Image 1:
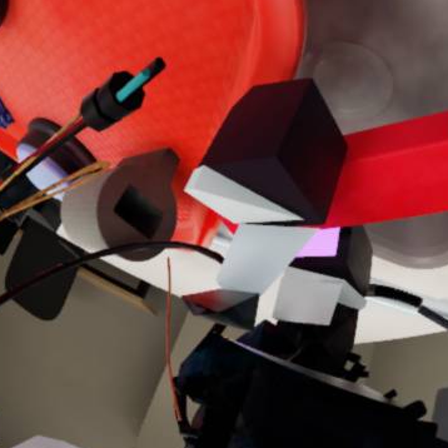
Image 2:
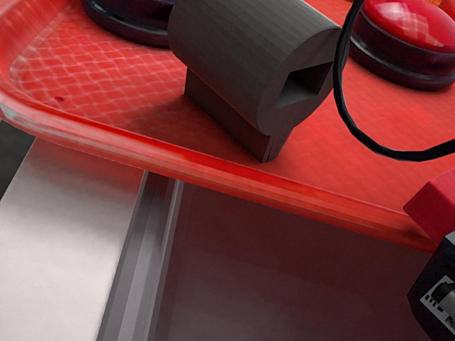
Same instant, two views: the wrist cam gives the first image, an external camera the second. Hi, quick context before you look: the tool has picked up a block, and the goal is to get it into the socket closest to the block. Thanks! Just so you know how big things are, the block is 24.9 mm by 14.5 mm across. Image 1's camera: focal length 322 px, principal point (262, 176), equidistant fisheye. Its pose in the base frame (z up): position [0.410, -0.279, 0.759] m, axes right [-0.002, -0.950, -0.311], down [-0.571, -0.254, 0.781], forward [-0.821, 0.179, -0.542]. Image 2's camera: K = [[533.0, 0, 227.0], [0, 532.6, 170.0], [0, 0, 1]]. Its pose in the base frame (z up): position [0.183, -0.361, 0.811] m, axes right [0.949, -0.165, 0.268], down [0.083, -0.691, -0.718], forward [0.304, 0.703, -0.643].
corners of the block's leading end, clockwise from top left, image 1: (214, 166), (247, 212), (235, 239), (198, 193)
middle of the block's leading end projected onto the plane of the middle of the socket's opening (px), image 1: (139, 206)
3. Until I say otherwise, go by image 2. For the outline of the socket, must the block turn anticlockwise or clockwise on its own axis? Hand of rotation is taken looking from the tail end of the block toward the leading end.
anticlockwise
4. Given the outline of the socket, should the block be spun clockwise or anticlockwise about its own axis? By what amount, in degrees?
anticlockwise, 8.5°
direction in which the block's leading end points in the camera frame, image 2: [-0.61, -0.71, 0.35]
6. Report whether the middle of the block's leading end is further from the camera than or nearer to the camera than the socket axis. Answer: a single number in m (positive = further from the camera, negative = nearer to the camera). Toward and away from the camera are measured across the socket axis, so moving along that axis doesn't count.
0.003
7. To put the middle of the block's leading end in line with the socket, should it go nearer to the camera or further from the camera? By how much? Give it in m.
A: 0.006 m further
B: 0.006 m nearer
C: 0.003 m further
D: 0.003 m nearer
D
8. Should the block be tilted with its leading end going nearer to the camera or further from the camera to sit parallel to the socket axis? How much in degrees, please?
further, 3.9°
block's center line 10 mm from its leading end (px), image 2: (450, 207)
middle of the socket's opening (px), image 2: (304, 84)
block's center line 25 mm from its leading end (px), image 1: (283, 193)
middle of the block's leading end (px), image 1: (225, 203)
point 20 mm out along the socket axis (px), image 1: (162, 212)
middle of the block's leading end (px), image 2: (428, 186)
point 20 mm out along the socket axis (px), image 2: (341, 114)
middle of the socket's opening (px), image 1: (140, 212)
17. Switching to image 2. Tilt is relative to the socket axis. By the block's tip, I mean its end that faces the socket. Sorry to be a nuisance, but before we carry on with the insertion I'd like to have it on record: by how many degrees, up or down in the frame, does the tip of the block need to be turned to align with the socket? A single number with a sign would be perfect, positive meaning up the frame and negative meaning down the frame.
-5.7°
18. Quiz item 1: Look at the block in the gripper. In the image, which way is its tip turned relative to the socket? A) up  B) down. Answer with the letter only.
A
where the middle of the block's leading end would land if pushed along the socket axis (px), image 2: (305, 88)
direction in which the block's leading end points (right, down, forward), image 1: [-0.84, 0.18, 0.52]
